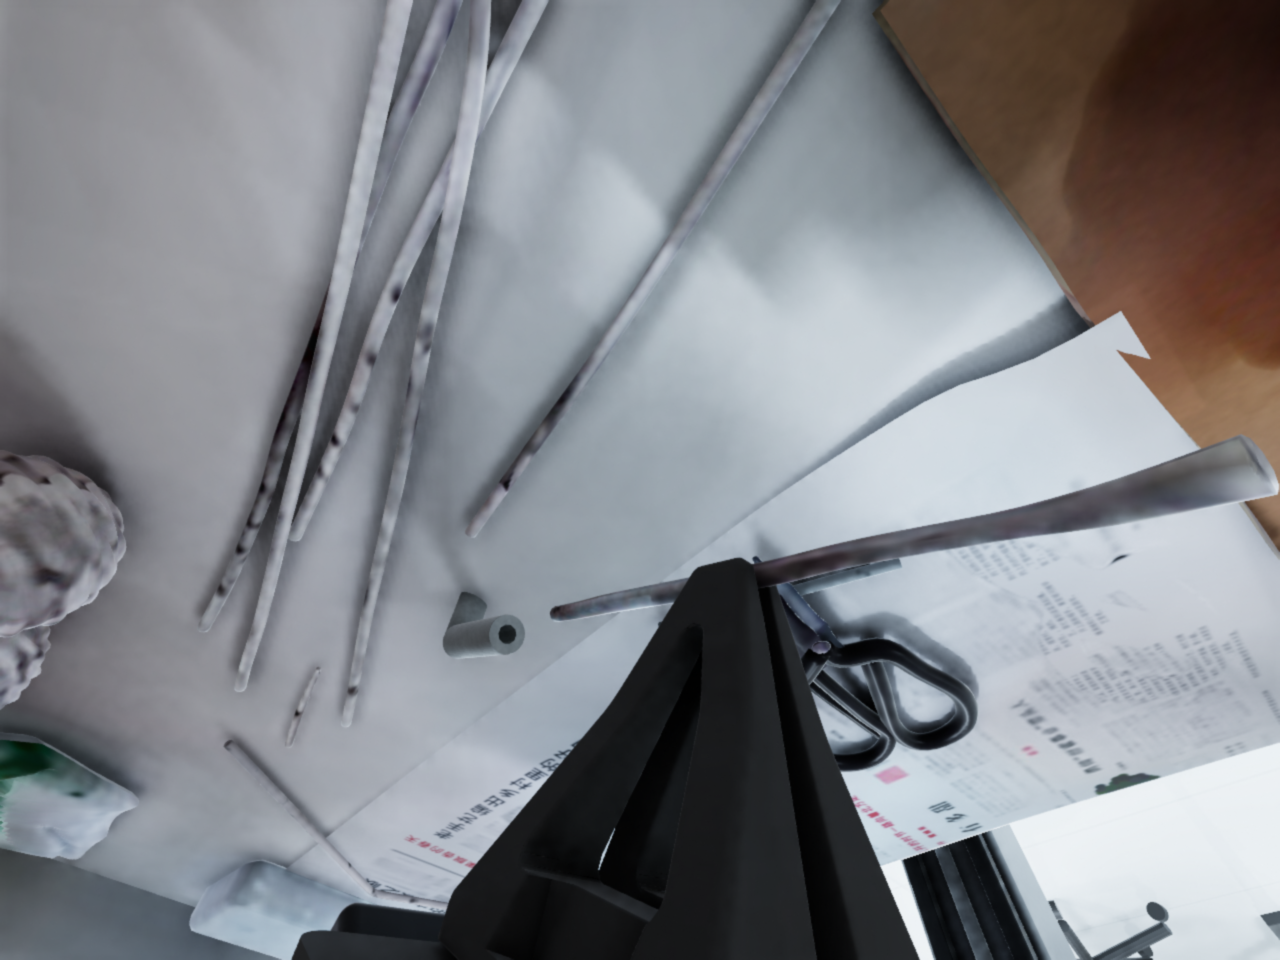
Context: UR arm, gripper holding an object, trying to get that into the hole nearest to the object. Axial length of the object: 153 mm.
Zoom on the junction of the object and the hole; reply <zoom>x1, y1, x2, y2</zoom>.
<zoom>440, 530, 600, 690</zoom>
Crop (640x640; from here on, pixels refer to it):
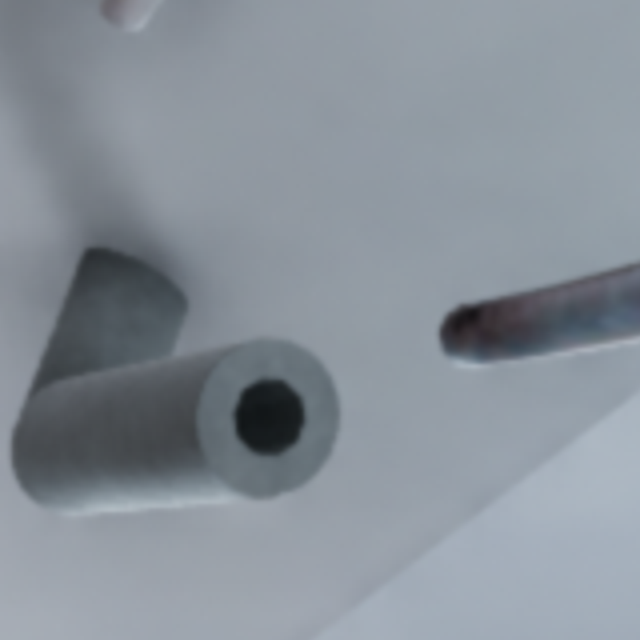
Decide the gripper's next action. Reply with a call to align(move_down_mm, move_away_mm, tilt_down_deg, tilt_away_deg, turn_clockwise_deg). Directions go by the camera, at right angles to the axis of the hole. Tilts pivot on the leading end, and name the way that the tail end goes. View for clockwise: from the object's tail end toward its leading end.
align(3.7, -5.1, 1, 0, 0)
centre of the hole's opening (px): (269, 416)
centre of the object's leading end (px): (465, 336)
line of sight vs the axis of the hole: 25 degrees
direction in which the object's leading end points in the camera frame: [-0.59, 0.28, 0.76]
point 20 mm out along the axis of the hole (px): (380, 400)
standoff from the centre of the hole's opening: 25.2 mm
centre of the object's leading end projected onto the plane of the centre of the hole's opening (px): (320, 363)
